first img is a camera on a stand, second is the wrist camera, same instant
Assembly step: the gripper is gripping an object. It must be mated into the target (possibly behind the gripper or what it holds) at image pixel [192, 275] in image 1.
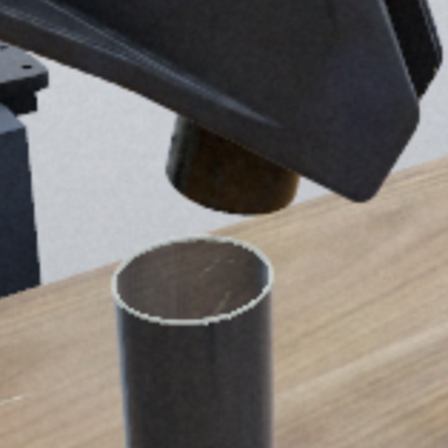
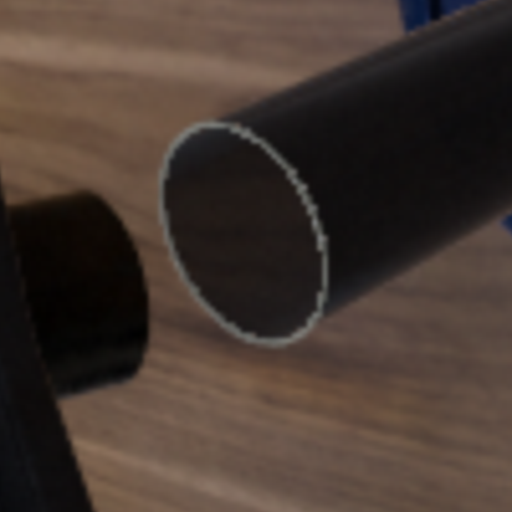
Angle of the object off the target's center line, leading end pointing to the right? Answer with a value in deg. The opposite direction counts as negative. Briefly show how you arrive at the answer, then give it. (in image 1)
Leading end at (230, 183)
10 mm back along its center line: (247, 107)
If it were straight, that would be at (228, 105)
The difference has a component of 19.4 px to the right
At about 8.61 px/mm, that's 19.4 / 8.61 = 2.3 mm
Its tail end leans asin(2.3 / 10) = 13° that way, so its leading end points to the left
So: -13

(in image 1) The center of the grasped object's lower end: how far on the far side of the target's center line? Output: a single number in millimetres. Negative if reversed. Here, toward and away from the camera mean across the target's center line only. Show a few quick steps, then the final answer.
Image 1: leading end at (230, 183), target at (192, 275)
Image 2: leading end at (102, 286), target at (238, 235)
Let g be the gap along the axis, d the offset away from image 1's camera, and s the offset to the right in image 1
s ≈ 4.9 mm
In image 1 it looks 10.4 mm out along the axis: 0.85 g + 0.52 d - 0.01 s = 10.4
In image 2 it looks -1.2 mm across the axis (down is positive): 0.61 d - 0.79 s = -1.2
Solving: g = 9.6 mm, d = 4.4 mm
So: 4.4
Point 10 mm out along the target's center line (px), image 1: (189, 199)
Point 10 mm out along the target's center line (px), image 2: (146, 281)
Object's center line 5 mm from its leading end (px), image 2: (47, 299)
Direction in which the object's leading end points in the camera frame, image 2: [0.93, -0.18, 0.31]
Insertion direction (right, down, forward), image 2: [0.83, -0.33, 0.45]
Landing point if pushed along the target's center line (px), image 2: (188, 244)
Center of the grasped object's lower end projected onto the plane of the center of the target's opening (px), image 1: (233, 253)
